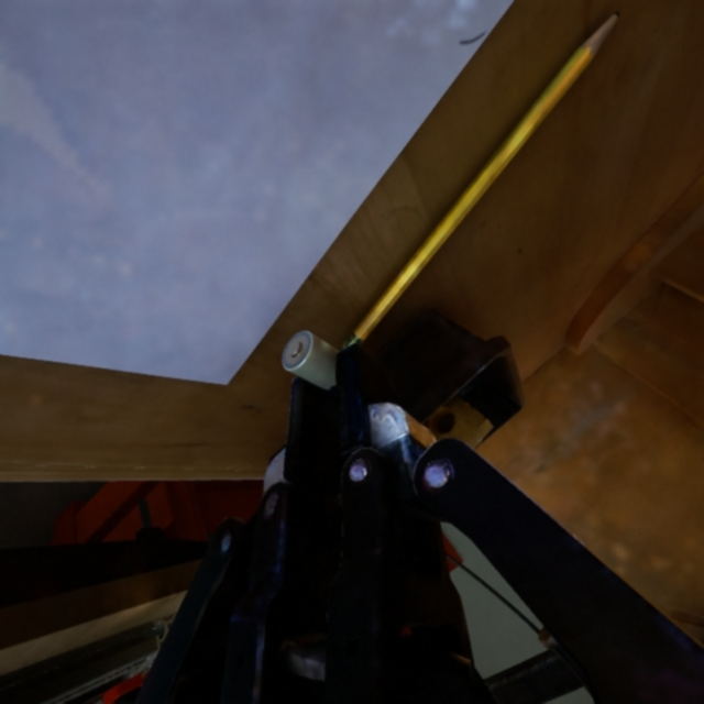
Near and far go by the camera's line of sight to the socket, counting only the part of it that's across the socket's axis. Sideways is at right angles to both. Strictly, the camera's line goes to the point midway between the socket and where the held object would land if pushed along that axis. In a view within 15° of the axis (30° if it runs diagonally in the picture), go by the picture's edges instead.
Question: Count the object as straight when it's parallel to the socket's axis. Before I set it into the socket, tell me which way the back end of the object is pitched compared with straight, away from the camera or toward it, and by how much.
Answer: Away from the camera by 15°

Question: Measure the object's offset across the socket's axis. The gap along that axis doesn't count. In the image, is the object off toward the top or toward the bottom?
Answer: Bottom

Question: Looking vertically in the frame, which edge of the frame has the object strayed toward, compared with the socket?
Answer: The bottom edge

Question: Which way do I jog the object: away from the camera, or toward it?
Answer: toward

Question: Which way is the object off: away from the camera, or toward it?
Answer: away

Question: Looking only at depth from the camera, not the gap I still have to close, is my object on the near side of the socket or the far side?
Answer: It's on the far side.
